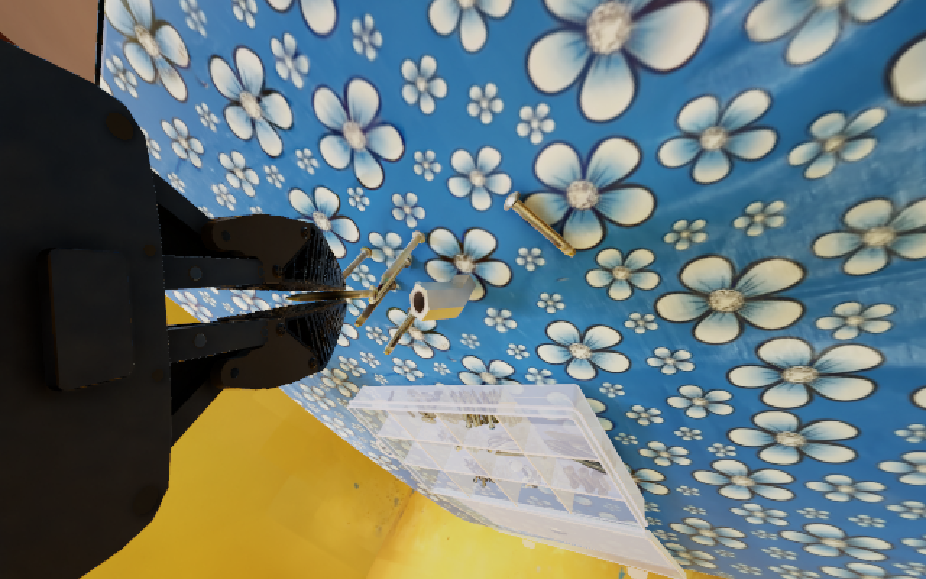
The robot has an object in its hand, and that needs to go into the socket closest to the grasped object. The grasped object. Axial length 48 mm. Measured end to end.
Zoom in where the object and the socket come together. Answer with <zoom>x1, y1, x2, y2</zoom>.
<zoom>310, 200, 460, 350</zoom>
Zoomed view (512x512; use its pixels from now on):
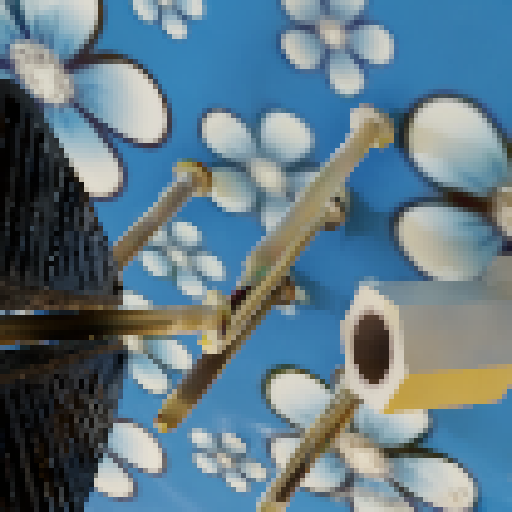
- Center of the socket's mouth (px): [371, 348]
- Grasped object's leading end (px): [227, 316]
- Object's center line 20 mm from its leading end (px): [108, 323]
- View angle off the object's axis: 69°
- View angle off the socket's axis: 59°
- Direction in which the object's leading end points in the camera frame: [0.83, -0.05, 0.56]
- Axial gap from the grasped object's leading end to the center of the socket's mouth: 27.0 mm
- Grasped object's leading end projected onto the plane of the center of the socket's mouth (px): [365, 309]

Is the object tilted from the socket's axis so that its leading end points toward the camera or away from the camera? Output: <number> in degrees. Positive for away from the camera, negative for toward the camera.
-4

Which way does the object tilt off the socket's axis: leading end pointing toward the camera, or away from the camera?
Toward

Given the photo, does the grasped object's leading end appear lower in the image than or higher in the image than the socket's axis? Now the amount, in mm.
7.1 mm higher

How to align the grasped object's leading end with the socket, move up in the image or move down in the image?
Down

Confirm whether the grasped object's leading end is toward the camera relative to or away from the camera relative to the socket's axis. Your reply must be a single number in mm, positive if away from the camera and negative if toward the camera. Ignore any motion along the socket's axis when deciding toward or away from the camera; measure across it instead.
+1.6
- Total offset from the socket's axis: 7.3 mm
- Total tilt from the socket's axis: 4°
